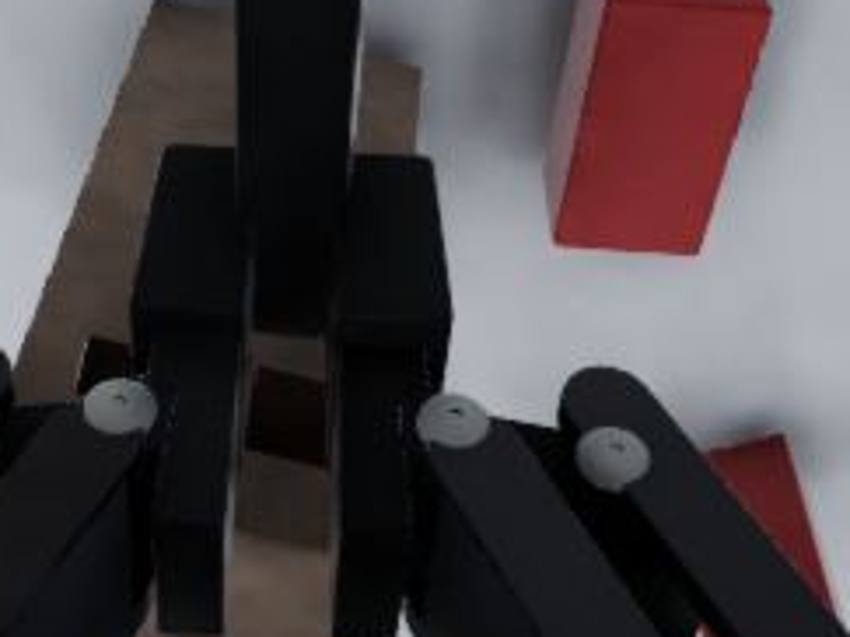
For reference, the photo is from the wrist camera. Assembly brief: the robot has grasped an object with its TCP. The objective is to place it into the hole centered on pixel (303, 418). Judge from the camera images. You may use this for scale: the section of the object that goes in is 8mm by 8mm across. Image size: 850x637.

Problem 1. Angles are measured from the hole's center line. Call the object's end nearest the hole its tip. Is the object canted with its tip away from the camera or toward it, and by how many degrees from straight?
Tip away from the camera, 11°

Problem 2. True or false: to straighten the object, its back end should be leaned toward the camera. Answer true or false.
false

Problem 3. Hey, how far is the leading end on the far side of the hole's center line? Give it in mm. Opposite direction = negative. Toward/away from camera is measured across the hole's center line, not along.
-6.6

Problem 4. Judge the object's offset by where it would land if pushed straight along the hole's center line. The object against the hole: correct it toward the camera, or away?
away

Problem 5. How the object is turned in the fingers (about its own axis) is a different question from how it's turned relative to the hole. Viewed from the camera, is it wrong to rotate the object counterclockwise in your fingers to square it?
No

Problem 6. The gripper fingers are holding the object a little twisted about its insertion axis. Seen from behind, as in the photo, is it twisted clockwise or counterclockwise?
Clockwise

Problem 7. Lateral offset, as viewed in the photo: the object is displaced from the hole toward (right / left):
Left

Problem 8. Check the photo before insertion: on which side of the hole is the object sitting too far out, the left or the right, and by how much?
The left, 4.3 mm

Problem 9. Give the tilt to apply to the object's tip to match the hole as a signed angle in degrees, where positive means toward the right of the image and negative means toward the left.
-10°

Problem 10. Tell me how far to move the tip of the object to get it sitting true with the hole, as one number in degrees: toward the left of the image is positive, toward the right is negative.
10°

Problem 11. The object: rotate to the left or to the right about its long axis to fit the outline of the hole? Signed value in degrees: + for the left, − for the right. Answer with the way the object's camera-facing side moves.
1

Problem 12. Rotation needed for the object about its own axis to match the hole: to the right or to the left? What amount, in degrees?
1° left
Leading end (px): (290, 309)
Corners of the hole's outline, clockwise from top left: (257, 365), (360, 390), (351, 475), (242, 448)
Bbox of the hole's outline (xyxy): [242, 365, 360, 475]
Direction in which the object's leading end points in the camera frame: [-0.05, 0.69, 0.72]
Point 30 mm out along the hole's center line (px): (390, 186)
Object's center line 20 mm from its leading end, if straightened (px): (353, 127)
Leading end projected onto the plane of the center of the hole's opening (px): (240, 454)
